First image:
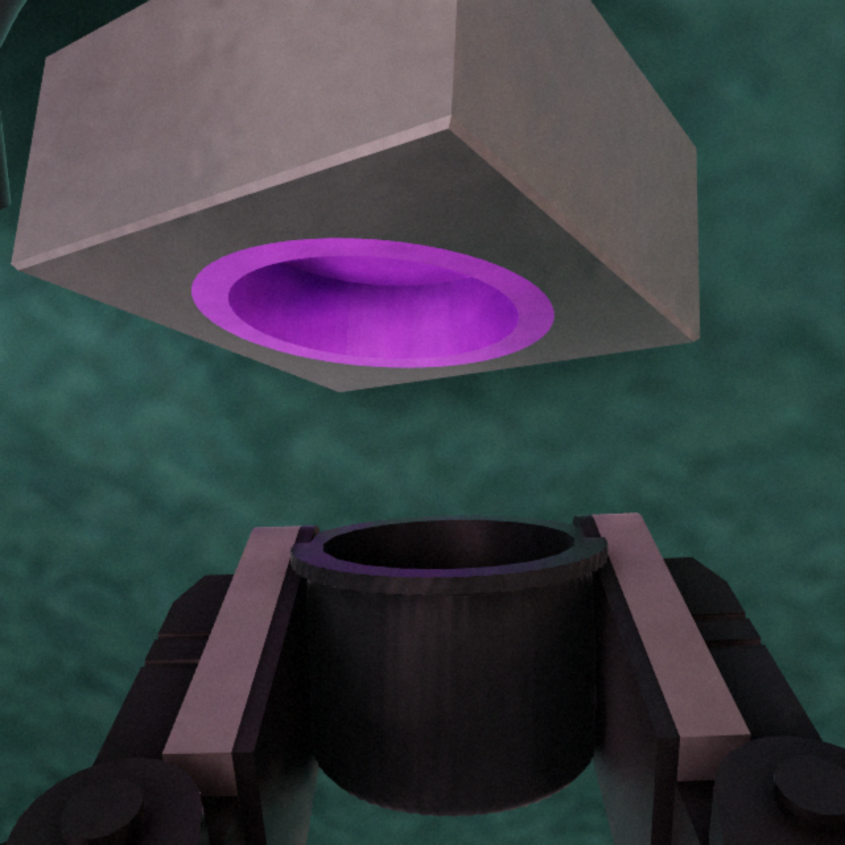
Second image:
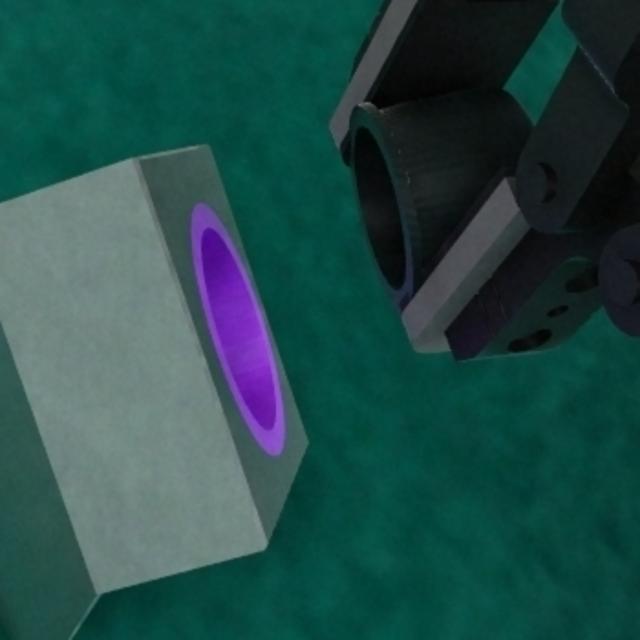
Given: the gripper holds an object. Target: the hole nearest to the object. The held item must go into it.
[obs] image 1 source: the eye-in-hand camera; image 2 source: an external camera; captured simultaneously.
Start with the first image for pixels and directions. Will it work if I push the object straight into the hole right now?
Not yet. Swing the object's tail end 5° left and 17° to the near side, pivoting on its leading end. Shift the object 9.3 mm left and 5.9 mm to the far side. Then slide it straight in.
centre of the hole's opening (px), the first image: [374, 315]
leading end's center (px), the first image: [448, 541]
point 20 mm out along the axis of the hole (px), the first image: [362, 488]
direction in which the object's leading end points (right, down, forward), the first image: [-0.03, -1.00, -0.06]
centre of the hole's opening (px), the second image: [240, 328]
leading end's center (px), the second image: [378, 208]
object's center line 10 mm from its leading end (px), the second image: [442, 193]
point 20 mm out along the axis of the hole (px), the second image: [364, 290]
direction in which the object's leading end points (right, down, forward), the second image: [-0.97, 0.23, -0.07]
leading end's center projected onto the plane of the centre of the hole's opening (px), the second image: [218, 260]
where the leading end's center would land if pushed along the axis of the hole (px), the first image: [459, 301]
